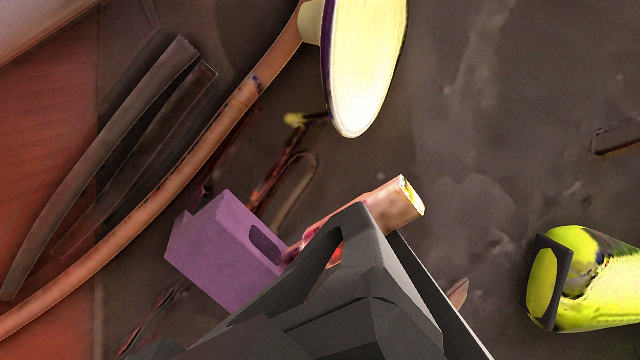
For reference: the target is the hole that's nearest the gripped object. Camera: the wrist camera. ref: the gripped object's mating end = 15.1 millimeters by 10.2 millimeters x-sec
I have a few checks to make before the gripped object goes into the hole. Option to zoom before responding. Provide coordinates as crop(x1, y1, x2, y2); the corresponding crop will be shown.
crop(170, 120, 400, 350)
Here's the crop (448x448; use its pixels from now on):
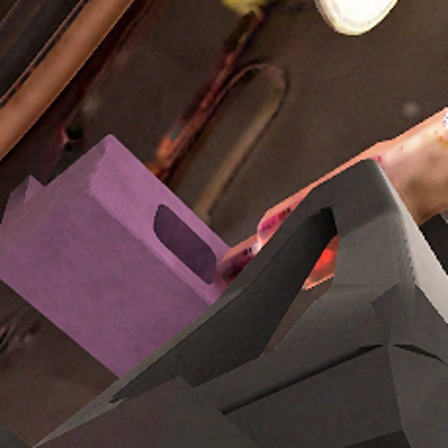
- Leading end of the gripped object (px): [239, 276]
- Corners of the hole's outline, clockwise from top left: [159, 198], [217, 253], [213, 290], [150, 232]
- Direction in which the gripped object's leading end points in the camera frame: [-0.74, 0.50, 0.45]
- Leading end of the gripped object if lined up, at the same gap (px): [195, 236]
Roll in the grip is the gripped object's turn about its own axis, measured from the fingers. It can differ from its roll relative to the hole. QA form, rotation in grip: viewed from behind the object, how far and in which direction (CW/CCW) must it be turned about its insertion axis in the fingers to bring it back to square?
11° CCW
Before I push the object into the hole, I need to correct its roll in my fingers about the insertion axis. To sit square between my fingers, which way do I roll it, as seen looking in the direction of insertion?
Counterclockwise
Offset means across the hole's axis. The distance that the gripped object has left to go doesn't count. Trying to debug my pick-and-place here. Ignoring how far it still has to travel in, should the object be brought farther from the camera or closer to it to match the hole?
Closer
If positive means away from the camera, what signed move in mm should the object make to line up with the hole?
-6 mm
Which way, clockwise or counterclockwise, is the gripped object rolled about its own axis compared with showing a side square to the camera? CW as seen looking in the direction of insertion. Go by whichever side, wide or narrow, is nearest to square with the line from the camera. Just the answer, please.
Counterclockwise
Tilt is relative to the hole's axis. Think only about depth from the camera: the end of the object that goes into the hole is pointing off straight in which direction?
Away from the camera
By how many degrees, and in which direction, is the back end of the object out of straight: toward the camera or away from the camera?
11°, toward the camera
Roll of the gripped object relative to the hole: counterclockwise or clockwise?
Clockwise
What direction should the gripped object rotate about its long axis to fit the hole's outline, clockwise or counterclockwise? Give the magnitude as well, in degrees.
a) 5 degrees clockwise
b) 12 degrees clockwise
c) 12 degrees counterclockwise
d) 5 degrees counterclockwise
c
